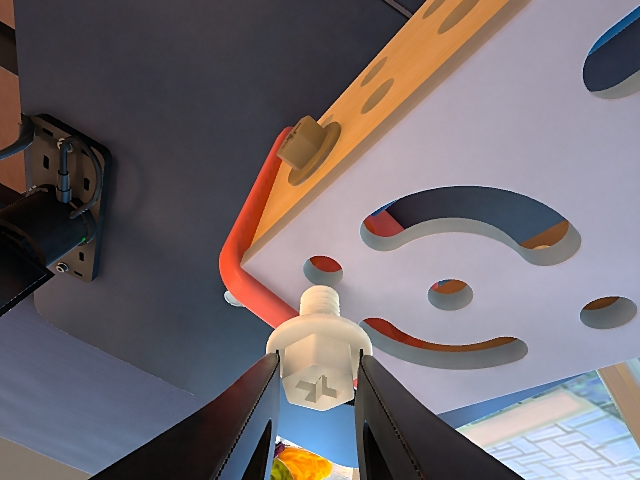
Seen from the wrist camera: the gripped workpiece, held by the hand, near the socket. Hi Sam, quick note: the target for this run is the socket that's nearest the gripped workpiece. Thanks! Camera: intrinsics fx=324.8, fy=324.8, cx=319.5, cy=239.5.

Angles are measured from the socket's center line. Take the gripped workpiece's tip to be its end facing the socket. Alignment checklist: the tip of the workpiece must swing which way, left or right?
right

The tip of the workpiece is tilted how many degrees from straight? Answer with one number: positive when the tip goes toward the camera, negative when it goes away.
-5°

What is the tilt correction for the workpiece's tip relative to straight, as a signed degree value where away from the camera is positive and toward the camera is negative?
-5°

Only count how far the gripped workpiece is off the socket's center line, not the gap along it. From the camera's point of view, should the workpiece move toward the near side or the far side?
Toward the near side.

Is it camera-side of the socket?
No.

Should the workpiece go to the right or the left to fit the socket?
It should go to the left.

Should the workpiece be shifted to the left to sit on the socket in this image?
Yes

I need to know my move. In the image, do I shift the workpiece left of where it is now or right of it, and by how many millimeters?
Left of it, 1.8 mm
